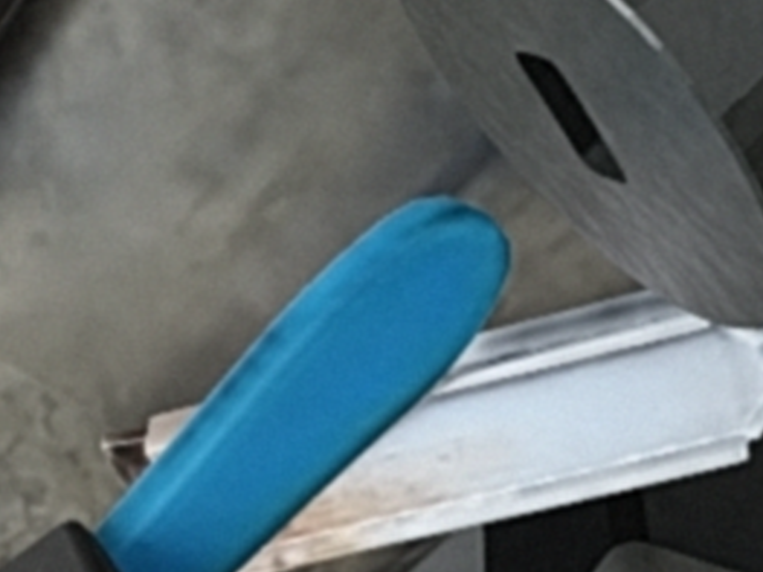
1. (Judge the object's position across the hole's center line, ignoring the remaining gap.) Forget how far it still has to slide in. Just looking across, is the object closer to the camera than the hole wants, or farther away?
farther away
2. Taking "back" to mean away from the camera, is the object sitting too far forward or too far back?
too far back
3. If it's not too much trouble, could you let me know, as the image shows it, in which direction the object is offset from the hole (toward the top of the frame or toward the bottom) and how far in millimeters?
Toward the bottom of the frame, 2 mm
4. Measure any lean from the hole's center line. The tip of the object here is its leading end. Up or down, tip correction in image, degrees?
Down 5°
